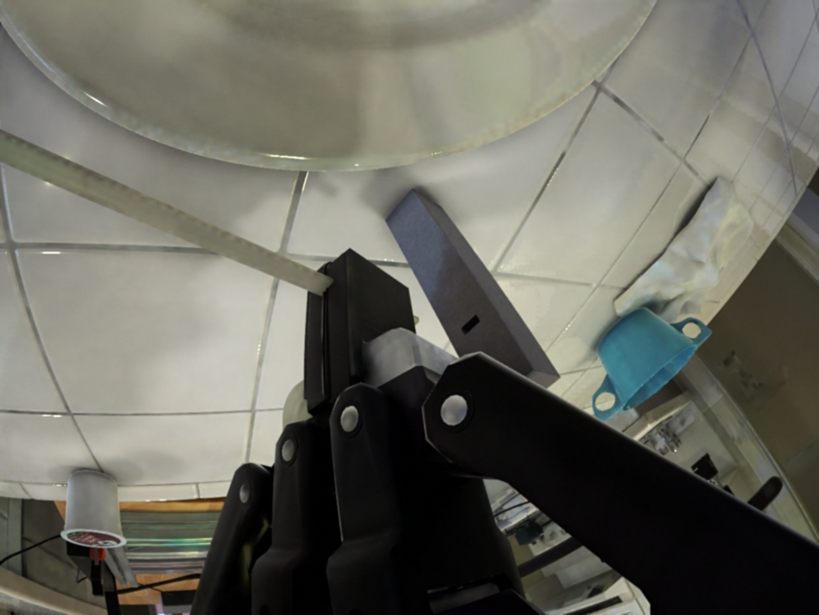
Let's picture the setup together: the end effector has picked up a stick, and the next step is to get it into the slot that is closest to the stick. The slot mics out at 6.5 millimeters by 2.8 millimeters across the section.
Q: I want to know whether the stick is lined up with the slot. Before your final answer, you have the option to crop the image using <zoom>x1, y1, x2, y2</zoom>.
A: <zoom>370, 290, 490, 410</zoom>
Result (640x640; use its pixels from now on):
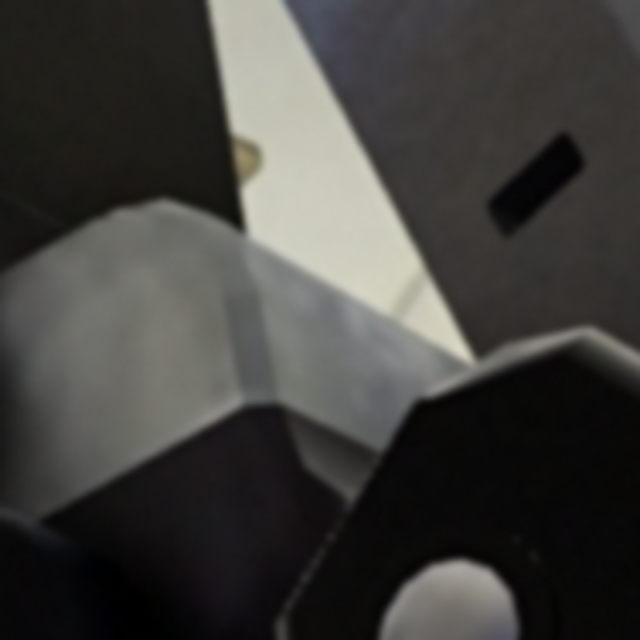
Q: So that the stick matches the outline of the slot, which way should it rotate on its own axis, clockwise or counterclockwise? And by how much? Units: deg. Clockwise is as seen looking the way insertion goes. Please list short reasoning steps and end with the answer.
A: Across its leading end, its midline runs from x=203, y=211 to x=266, y=151
Matched to the slot, that would run from x=202, y=210 to x=267, y=153
So it's rolled about 2° counterclockwise
=> Clockwise, 2°
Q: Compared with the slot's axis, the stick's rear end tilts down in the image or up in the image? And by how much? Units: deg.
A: Up, 3°
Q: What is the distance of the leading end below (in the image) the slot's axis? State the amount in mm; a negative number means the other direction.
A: 5.0
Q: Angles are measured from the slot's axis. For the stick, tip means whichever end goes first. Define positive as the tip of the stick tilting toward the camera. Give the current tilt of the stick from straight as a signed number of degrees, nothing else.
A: -5
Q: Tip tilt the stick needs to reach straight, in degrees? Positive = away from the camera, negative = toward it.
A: -5°
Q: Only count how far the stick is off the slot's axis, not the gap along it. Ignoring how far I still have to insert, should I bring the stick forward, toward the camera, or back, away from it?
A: I should bring it forward.
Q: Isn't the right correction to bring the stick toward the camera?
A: Yes
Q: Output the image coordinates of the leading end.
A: x=234, y=181
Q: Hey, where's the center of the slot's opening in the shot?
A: x=535, y=185
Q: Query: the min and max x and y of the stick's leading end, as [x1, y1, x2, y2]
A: [198, 143, 271, 219]
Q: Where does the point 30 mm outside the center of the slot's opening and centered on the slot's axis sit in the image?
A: x=140, y=40
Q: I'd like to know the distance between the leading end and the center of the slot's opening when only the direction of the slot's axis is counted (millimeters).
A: 12.5 mm
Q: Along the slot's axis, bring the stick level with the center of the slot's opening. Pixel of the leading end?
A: x=383, y=228
